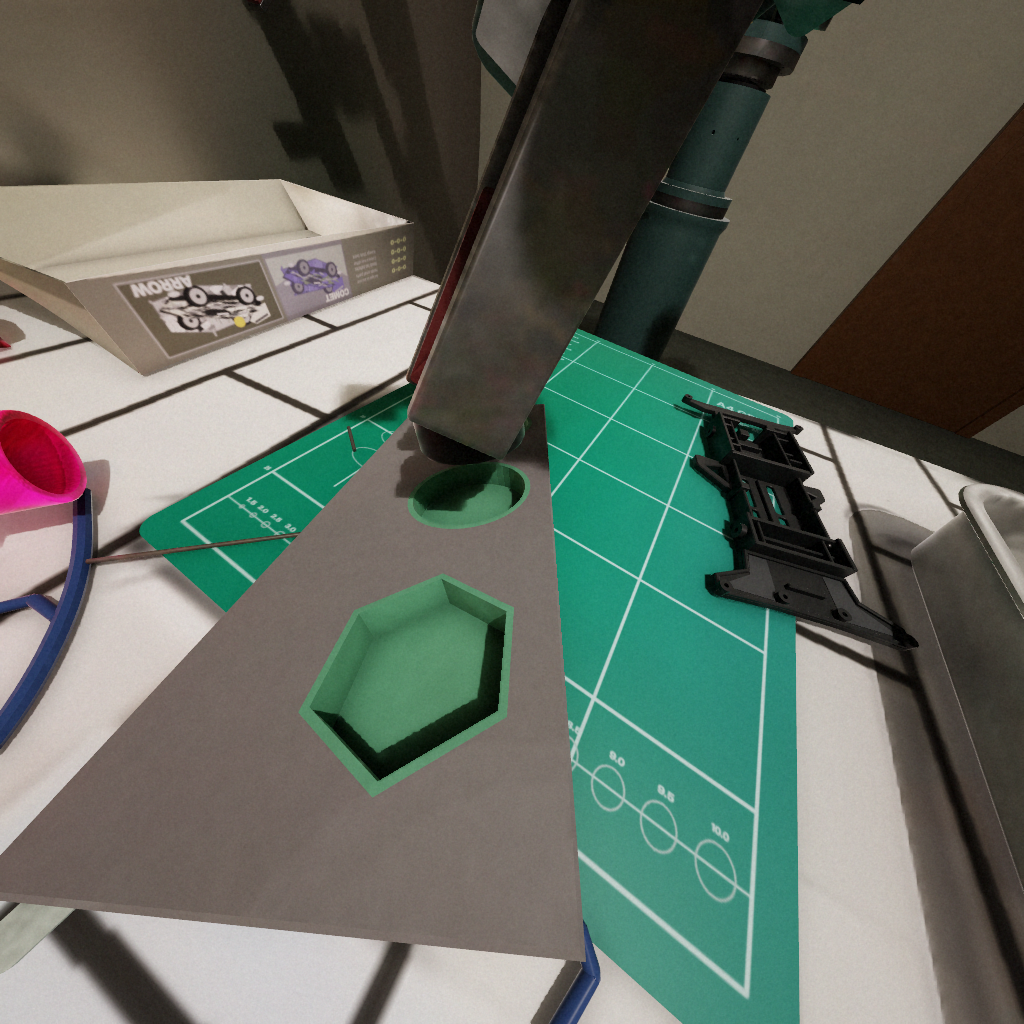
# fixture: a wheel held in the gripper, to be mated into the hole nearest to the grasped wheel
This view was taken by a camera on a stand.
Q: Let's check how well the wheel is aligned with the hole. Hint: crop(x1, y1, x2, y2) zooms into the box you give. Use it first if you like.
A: crop(290, 390, 530, 630)
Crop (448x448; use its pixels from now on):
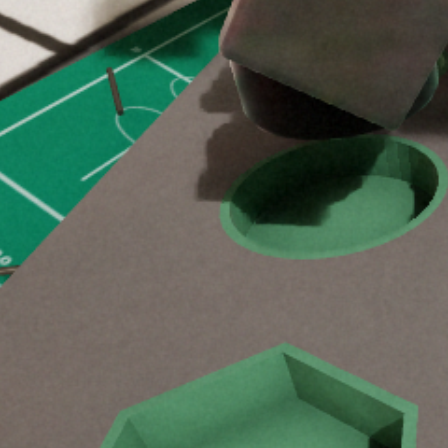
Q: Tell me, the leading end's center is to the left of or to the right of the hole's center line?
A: Right
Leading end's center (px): [342, 98]
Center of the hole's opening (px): [334, 186]
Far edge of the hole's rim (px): [326, 140]
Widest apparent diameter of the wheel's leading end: 194 px
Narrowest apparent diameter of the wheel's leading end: 74 px
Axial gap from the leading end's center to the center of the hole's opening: 1.2 cm
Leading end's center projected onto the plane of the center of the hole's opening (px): [358, 181]
